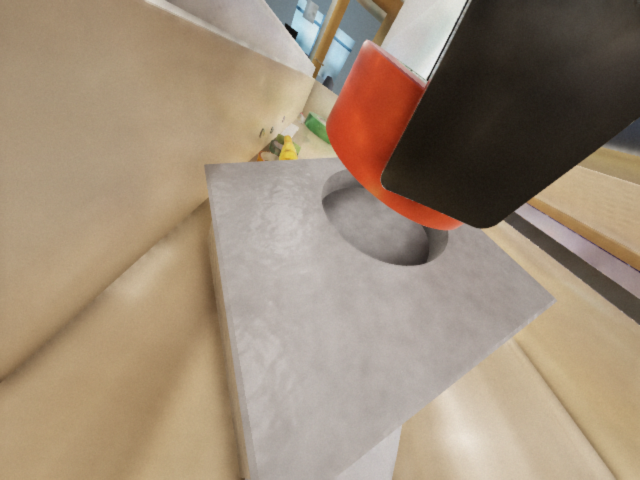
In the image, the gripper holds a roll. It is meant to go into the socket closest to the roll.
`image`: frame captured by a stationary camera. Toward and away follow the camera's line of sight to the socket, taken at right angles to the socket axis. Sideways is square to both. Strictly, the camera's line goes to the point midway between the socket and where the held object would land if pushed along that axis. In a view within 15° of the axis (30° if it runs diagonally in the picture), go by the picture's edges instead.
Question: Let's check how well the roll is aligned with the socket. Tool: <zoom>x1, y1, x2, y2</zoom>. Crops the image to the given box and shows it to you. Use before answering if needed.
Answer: <zoom>230, 0, 600, 370</zoom>
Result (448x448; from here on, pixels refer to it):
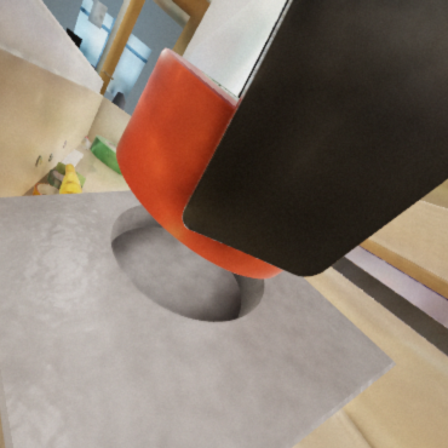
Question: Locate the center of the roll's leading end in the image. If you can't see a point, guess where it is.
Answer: [201, 200]
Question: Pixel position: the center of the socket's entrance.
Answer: [187, 251]
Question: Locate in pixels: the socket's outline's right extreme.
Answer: [265, 291]
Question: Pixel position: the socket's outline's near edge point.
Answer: [157, 304]
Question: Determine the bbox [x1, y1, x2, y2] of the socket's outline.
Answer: [110, 203, 264, 321]
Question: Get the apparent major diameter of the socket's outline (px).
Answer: 165
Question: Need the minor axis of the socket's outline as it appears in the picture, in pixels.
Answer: 101
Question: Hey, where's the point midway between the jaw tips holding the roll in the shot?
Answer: [230, 205]
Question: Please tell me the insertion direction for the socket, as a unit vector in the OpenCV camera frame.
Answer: [-0.19, 0.59, 0.78]
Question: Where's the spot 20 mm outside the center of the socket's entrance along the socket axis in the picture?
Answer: [222, 196]
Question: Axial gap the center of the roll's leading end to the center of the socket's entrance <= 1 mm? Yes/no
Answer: no
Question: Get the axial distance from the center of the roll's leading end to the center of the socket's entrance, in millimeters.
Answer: 18
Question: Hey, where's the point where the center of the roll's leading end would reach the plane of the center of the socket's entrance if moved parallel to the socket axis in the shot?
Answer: [173, 249]
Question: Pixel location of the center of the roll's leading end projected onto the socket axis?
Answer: [218, 202]
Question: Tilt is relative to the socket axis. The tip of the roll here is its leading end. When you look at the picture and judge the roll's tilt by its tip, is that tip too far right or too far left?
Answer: The tip is too far left.
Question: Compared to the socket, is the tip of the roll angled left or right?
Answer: Left.
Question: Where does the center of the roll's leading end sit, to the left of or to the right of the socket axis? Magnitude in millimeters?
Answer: 4 mm left
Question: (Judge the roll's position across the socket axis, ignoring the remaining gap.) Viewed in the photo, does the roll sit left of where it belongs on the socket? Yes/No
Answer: Yes
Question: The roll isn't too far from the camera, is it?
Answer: No, it isn't.
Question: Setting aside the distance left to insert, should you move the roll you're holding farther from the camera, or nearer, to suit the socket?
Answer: Farther
